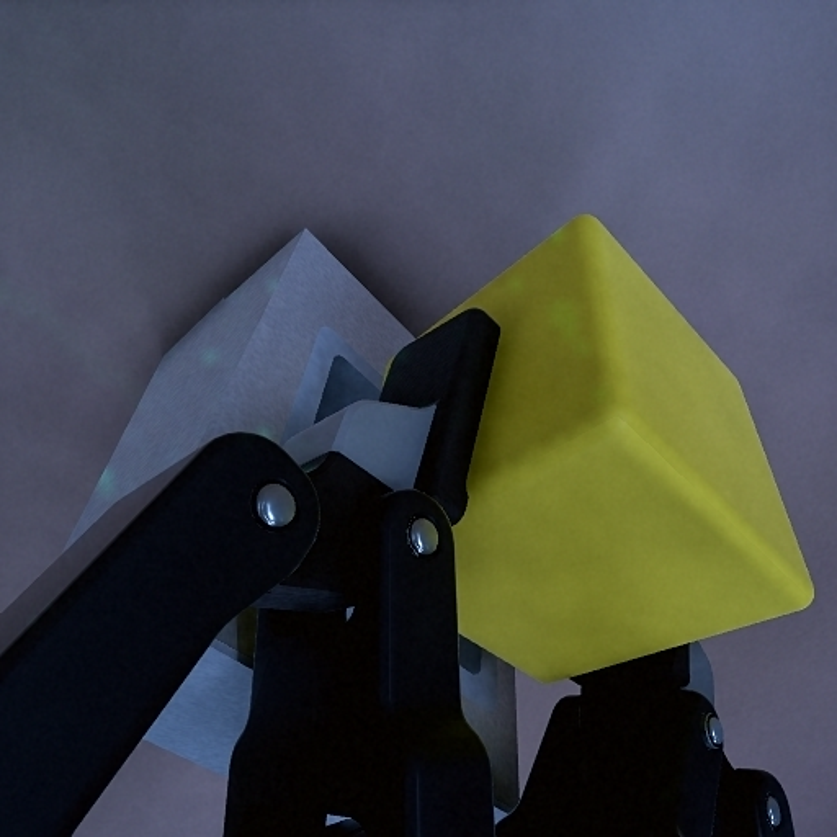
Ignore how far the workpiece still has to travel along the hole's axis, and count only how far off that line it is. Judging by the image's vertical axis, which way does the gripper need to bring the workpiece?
Up

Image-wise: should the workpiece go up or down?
Up

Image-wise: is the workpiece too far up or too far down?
Too far down

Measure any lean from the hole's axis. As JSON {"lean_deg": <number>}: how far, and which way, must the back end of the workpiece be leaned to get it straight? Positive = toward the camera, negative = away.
{"lean_deg": -6}

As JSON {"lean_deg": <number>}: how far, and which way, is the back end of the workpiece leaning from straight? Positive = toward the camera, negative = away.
{"lean_deg": 6}

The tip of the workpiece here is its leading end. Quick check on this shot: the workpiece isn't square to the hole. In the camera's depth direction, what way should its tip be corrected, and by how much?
Toward the camera, 6°
